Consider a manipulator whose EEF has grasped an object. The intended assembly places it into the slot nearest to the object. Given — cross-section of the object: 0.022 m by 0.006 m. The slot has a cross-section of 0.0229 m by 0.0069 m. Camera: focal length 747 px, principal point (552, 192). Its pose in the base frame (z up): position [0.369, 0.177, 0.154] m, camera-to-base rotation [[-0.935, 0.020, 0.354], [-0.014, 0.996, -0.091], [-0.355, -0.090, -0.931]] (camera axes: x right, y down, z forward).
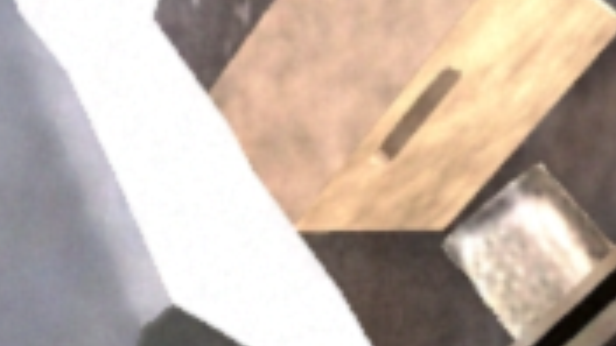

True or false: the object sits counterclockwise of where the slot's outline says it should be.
False.
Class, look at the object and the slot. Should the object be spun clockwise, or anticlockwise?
anticlockwise
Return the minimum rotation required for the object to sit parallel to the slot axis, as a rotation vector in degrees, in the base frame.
[-1, -1, 1]
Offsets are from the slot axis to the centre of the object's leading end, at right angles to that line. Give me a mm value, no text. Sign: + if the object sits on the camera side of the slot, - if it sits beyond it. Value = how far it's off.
-2.6
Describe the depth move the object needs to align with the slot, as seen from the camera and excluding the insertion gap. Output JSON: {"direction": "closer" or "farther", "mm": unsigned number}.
{"direction": "closer", "mm": 2.6}
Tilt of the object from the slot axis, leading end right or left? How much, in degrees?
right, 1.3 degrees
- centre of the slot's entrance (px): (414, 117)
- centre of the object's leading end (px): (492, 205)
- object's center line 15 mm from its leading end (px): (546, 270)
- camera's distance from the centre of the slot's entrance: 13.6 cm
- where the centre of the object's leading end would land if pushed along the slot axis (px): (419, 122)
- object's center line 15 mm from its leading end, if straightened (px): (548, 269)
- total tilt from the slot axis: 1.4 degrees
